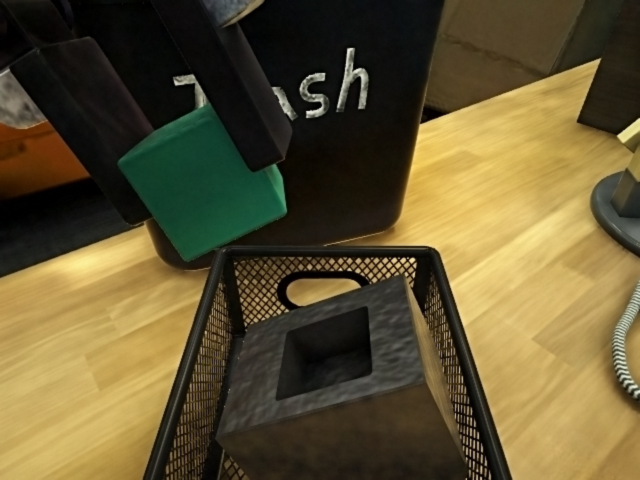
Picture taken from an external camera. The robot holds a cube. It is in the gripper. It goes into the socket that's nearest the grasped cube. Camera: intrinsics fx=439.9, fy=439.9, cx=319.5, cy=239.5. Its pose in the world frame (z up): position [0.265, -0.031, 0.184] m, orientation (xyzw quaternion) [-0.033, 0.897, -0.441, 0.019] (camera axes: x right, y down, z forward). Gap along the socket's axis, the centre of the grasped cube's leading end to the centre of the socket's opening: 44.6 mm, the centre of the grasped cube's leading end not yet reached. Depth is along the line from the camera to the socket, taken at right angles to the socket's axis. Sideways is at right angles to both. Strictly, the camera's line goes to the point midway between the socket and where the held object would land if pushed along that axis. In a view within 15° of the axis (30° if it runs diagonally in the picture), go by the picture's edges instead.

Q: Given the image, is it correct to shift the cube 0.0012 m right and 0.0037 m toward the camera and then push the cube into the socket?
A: Not yet. Turn the cube 10 deg clockwise, as seen from its rear end. Then make that move, and push it straight in.
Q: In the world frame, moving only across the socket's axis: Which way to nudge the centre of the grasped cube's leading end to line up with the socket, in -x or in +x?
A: -x
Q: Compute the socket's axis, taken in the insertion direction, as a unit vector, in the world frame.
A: [-0.42, 0.11, -0.90]
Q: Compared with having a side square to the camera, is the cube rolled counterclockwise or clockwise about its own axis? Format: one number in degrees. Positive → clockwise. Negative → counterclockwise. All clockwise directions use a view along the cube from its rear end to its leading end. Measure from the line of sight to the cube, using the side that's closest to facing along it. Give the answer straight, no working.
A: 14
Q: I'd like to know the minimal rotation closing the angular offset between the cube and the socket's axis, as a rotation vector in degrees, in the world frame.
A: [0, 0, 0]
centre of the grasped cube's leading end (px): [239, 217]
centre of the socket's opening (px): [324, 350]
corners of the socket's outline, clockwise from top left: [286, 331], [368, 305], [372, 374], [274, 401]
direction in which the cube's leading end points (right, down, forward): [0.42, 0.80, 0.44]
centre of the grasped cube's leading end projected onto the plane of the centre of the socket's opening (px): [316, 345]
